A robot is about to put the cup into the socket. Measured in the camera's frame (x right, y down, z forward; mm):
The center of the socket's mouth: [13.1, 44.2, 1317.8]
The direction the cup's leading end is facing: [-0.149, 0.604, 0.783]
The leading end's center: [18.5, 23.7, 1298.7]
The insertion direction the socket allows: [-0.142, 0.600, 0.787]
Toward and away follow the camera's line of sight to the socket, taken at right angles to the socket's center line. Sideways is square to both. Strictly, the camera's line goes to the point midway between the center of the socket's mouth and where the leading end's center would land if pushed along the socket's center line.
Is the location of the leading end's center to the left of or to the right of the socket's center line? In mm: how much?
0.5 mm right
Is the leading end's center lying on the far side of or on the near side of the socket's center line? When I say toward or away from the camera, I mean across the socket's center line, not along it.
Far side
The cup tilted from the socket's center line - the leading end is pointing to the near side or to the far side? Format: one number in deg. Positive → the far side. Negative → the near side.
0
